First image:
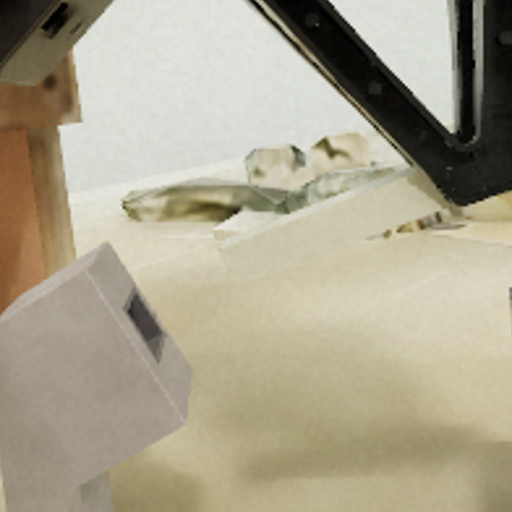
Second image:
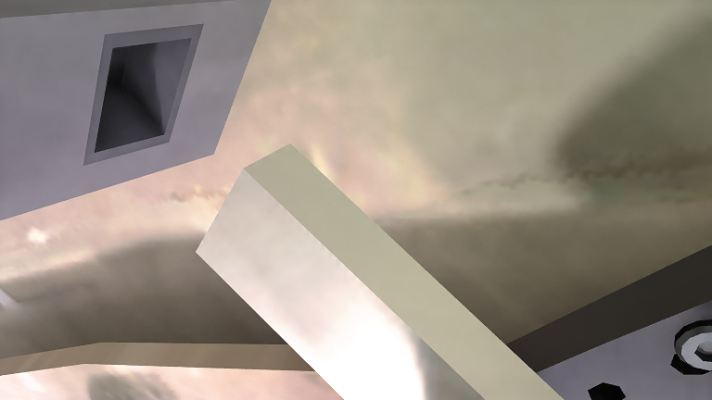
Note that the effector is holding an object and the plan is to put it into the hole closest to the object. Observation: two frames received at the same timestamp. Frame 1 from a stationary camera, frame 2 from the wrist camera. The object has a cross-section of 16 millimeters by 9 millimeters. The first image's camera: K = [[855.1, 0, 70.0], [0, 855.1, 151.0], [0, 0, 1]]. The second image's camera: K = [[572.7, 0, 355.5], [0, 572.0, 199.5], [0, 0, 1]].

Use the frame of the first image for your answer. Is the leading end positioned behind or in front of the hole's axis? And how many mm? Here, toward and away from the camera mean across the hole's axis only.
behind, 3.4 mm
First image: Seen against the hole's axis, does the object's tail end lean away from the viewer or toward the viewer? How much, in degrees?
toward, 2°
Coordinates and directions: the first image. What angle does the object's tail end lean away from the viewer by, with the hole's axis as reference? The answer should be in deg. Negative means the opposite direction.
-2
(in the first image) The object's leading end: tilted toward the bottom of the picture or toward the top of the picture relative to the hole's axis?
up
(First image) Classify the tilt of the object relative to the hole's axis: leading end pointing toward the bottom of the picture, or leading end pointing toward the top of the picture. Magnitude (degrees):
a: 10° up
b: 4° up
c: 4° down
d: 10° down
a
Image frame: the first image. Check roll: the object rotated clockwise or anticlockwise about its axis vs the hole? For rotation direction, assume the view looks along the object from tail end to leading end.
clockwise
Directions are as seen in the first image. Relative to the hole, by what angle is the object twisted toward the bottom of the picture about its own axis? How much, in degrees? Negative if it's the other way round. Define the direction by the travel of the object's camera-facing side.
-4
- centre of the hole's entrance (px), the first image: [145, 322]
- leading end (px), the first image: [228, 262]
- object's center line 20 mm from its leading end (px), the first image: [312, 230]
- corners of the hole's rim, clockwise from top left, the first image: [135, 291], [162, 332], [156, 357], [127, 312]
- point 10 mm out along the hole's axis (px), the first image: [182, 300]
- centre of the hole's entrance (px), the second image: [141, 96]
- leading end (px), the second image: [242, 198]
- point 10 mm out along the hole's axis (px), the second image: [182, 145]
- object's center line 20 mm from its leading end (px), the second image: [359, 311]
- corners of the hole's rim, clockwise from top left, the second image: [112, 48], [191, 37], [164, 134], [94, 152]
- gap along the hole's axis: 23.2 mm
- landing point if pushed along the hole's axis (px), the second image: [138, 77]
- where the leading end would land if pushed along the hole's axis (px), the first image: [144, 314]
